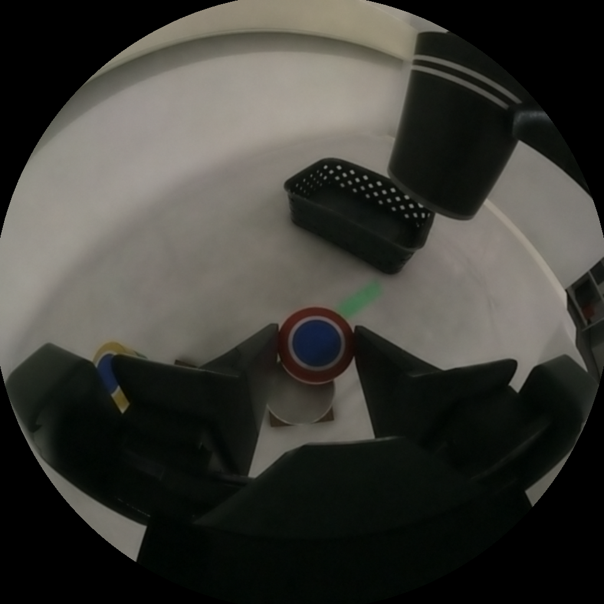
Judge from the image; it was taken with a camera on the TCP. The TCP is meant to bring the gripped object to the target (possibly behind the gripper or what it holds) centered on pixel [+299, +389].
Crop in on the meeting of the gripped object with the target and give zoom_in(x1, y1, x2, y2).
zoom_in(150, 200, 420, 470)
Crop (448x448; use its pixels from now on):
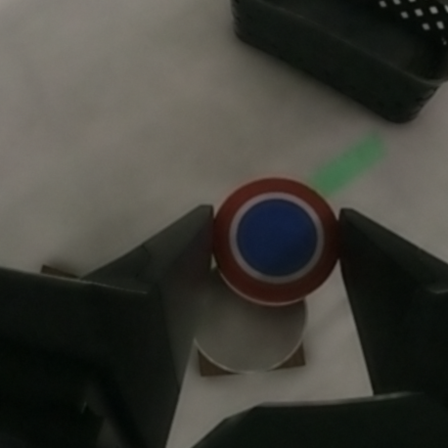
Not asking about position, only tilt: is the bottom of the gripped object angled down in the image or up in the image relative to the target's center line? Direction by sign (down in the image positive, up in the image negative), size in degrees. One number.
0
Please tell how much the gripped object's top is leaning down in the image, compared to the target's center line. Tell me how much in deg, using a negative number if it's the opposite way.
0
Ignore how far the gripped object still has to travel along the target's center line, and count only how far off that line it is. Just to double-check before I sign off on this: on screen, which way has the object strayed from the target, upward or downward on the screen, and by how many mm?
Upward, 23 mm
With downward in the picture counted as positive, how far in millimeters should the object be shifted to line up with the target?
+23 mm
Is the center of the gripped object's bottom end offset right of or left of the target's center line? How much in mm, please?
right, 9 mm
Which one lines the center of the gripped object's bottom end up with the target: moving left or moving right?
left
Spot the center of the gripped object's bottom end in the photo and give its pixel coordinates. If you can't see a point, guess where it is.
(273, 246)
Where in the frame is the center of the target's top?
(247, 314)
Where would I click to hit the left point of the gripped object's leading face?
(214, 246)
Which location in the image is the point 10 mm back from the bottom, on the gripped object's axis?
(276, 238)
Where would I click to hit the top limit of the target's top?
(248, 255)
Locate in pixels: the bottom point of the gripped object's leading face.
(274, 305)
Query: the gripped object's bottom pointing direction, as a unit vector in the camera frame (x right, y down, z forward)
[-0.02, 0.44, 0.90]
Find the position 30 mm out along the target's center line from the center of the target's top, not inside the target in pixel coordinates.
(248, 308)
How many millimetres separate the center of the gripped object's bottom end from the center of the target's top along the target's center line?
Can't tell exactly from nearly end-on: roughly 0 to 6 mm. A side view would help.
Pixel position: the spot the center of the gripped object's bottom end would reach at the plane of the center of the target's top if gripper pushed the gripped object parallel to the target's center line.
(273, 247)
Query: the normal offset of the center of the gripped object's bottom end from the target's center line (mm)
25 mm
